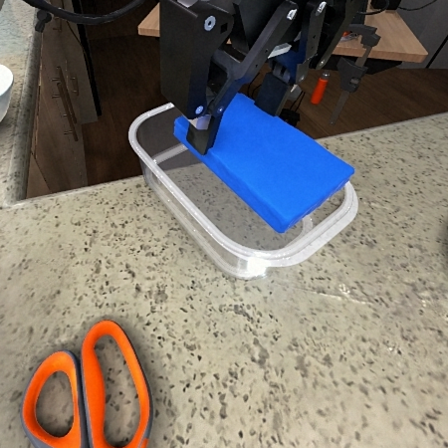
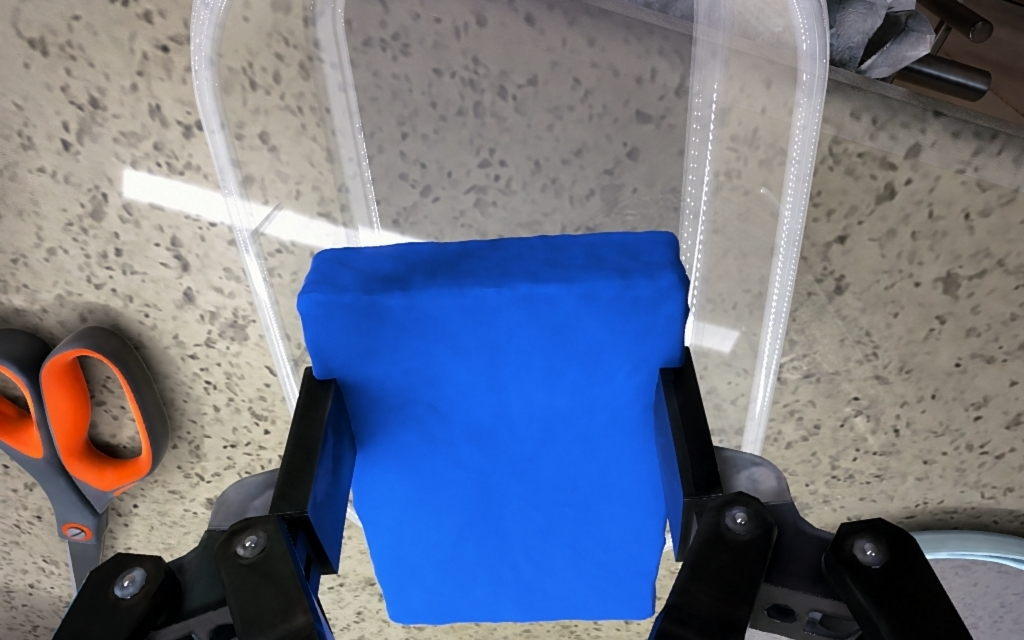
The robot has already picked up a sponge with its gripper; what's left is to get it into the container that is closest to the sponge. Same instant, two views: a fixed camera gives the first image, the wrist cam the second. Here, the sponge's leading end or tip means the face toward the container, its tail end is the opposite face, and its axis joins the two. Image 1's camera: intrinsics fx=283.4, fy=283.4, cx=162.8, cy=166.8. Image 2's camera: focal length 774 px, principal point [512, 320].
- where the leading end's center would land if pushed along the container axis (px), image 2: [513, 393]
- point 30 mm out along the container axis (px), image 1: [235, 125]
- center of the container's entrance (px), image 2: [517, 315]
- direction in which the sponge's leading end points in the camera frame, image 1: [-0.02, 0.68, 0.73]
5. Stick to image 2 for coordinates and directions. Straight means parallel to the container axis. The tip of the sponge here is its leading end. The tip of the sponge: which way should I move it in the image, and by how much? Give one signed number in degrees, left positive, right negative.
-1.5°
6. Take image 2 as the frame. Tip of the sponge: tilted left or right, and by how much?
Left by 1.5°
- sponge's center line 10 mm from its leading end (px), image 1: [256, 148]
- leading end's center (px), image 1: [252, 158]
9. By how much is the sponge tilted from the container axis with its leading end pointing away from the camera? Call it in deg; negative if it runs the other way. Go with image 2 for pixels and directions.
-1.8
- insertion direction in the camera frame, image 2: [0.05, -0.59, 0.81]
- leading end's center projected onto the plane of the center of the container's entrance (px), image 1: [248, 171]
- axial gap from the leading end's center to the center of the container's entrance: 14.8 mm
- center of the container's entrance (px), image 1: [229, 152]
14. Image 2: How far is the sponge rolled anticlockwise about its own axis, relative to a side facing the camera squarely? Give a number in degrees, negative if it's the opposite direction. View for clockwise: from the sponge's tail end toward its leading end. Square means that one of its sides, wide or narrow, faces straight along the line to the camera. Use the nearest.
5.3
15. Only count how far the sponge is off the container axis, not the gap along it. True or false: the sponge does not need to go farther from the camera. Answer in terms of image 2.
True
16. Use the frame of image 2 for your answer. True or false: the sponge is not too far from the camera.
False
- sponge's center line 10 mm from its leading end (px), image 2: [509, 465]
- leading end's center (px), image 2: [510, 434]
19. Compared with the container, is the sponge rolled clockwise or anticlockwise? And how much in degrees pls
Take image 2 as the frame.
0.1° clockwise
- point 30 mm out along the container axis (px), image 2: [510, 398]
